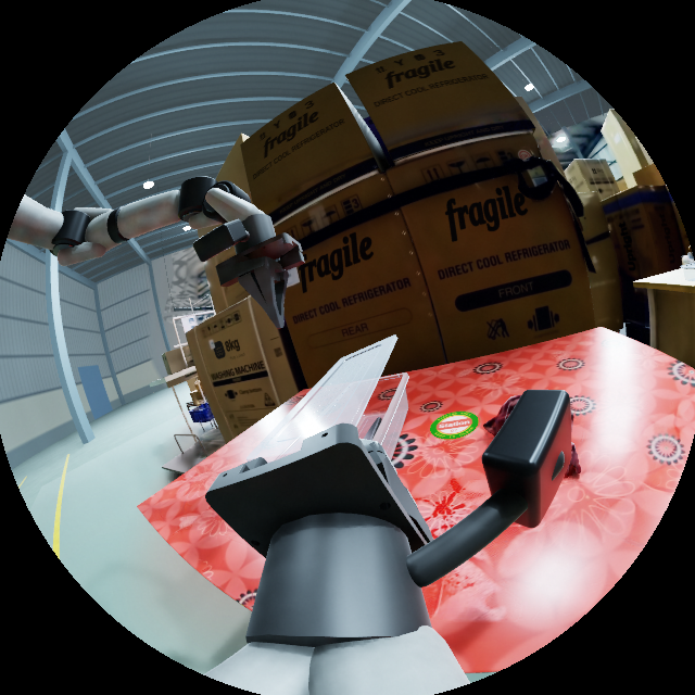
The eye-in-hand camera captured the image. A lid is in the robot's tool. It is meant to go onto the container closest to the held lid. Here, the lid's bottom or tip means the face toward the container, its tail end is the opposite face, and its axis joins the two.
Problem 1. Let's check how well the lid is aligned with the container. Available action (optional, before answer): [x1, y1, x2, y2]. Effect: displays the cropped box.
[210, 290, 510, 590]
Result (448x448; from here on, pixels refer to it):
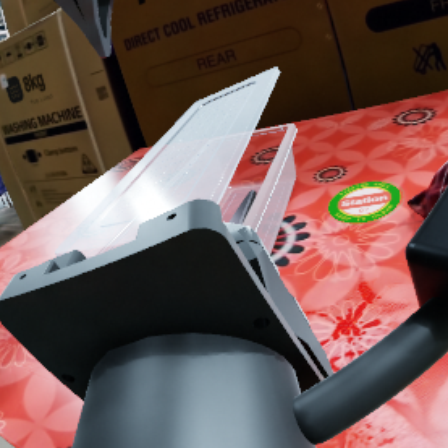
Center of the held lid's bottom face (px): (198, 143)
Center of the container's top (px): (212, 185)
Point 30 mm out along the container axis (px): (202, 154)
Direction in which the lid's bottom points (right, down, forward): [0.47, 0.87, 0.14]
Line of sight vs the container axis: 68°
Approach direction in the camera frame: [0.30, 0.95, 0.13]
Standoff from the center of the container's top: 40.8 mm
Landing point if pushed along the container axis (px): (212, 184)
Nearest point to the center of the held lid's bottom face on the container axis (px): (198, 143)
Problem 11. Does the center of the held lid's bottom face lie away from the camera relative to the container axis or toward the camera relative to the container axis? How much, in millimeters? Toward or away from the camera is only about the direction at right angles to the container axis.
Can't tell exactly from this view: probably between 8.0 mm toward and 9.0 mm away. I'd look again from closer, or from another side.
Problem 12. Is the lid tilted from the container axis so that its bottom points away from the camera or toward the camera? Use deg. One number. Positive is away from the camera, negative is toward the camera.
0
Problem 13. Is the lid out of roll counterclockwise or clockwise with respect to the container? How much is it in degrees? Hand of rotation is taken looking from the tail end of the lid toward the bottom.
Counterclockwise, 1°
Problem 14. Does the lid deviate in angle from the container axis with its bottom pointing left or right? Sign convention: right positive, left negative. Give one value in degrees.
11
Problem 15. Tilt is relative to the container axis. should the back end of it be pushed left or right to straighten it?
right
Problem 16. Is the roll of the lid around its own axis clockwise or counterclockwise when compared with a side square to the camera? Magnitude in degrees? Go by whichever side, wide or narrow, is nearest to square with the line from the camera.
Clockwise, 31°
